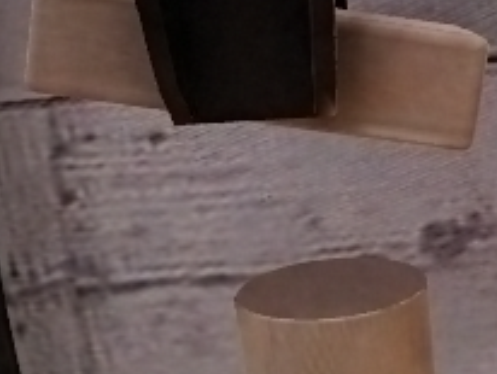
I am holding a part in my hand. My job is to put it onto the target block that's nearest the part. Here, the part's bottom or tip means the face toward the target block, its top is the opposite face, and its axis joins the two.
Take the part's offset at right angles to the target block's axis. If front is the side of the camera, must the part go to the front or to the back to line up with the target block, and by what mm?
To the front, 1.9 mm.
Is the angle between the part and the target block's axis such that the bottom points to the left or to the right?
left
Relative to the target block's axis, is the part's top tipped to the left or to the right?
right
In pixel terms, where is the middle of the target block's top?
[330, 284]
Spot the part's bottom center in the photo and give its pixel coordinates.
[253, 108]
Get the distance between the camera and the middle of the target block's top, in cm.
14.6 cm
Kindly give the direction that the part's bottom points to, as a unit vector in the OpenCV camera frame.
[-0.14, 0.98, 0.15]
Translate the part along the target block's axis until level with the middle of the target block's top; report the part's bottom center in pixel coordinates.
[274, 287]
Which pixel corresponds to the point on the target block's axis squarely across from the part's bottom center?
[311, 104]
